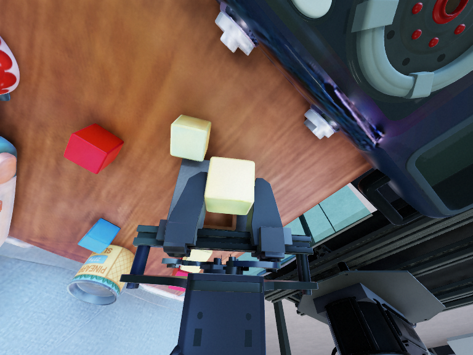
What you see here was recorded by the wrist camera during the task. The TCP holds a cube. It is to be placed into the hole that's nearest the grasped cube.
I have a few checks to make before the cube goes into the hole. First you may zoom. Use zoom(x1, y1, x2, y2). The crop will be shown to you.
zoom(150, 140, 280, 270)
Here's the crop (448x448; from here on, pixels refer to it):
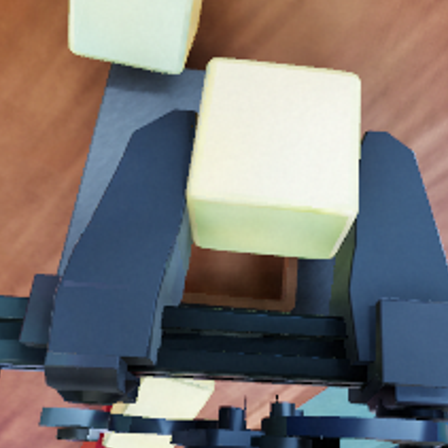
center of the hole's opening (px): x=222, y=227
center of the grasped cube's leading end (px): x=269, y=191
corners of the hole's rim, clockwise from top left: x=166, y=161, x=294, y=174, x=285, y=301, x=142, y=288
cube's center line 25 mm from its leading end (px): x=277, y=139
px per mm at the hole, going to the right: 4.1
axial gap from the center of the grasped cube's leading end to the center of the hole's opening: 17.6 mm
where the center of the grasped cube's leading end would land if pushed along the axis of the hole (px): x=265, y=219
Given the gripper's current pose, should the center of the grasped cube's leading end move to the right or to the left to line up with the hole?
left
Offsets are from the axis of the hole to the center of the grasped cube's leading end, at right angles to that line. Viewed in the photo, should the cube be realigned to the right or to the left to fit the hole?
Left
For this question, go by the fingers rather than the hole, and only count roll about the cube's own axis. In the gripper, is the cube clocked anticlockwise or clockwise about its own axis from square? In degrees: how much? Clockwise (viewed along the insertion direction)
clockwise, 2 degrees
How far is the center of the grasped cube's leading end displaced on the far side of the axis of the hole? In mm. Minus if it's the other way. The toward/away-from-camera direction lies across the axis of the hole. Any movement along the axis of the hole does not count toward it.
2.7
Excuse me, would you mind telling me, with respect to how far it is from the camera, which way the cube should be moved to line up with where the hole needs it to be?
Nearer the camera
